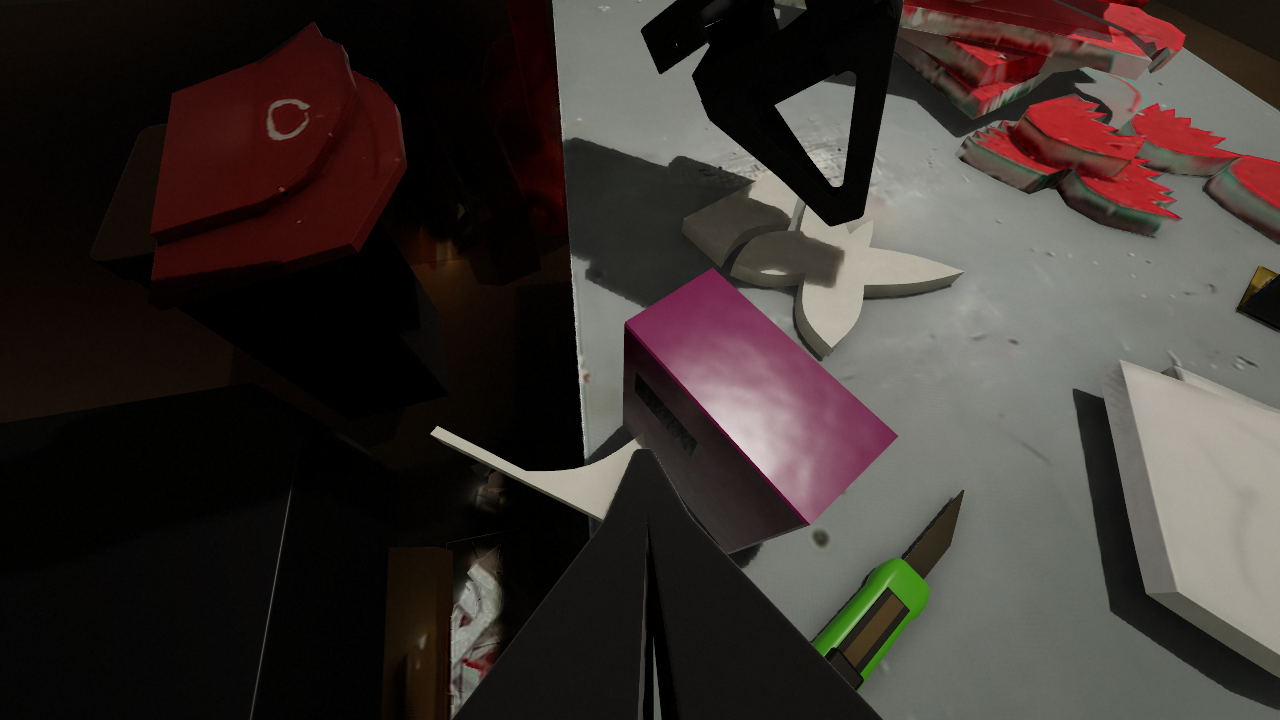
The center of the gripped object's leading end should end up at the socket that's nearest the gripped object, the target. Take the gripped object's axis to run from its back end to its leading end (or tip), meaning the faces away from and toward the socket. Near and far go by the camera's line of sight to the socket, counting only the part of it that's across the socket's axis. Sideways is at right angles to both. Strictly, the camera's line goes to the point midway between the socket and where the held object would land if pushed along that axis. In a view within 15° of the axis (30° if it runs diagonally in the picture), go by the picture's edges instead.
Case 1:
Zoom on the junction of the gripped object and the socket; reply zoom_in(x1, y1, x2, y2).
zoom_in(580, 300, 770, 490)
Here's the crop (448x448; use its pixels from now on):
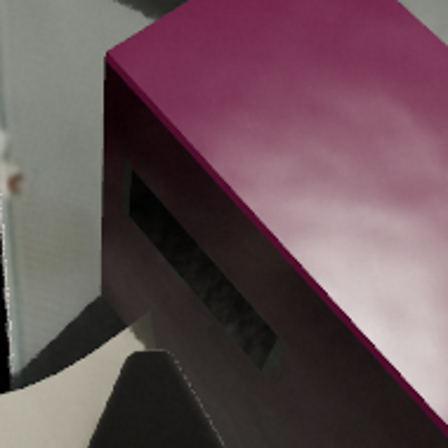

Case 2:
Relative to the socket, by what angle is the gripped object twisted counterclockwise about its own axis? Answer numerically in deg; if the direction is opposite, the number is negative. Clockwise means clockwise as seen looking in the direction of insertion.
3

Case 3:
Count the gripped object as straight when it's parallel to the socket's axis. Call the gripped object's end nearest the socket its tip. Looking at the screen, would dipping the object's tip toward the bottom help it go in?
Yes

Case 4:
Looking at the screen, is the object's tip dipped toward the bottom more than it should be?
No

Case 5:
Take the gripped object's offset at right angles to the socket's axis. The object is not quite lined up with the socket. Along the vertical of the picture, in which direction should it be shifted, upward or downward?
Upward

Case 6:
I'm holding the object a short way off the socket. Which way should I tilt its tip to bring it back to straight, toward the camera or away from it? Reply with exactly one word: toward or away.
toward

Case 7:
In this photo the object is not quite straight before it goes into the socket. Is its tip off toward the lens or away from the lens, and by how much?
Away from the lens, 5°

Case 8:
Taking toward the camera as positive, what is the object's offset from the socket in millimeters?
-9 mm
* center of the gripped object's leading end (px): [151, 322]
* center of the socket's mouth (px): [196, 270]
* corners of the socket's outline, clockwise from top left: [131, 168], [278, 336], [260, 371], [128, 215]
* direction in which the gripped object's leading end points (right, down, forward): [0.42, -0.80, 0.44]
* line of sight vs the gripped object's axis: 73°
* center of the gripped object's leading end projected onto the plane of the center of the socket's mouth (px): [187, 294]
